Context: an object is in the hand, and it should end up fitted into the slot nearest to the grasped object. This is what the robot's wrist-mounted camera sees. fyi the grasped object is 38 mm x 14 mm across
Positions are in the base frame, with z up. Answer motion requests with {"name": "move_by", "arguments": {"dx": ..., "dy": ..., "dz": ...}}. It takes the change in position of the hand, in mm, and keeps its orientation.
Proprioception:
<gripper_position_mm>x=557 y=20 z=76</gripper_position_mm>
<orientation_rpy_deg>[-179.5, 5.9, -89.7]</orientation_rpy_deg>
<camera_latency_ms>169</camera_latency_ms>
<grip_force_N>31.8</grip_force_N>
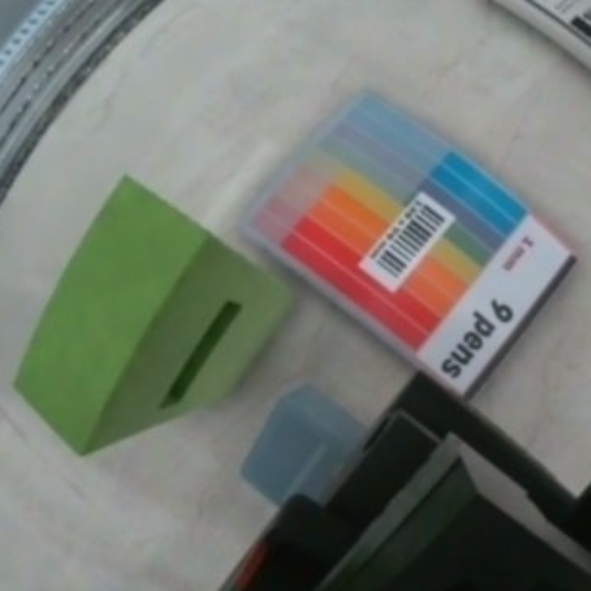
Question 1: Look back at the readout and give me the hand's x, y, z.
x=557 y=20 z=76
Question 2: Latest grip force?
31.8 N
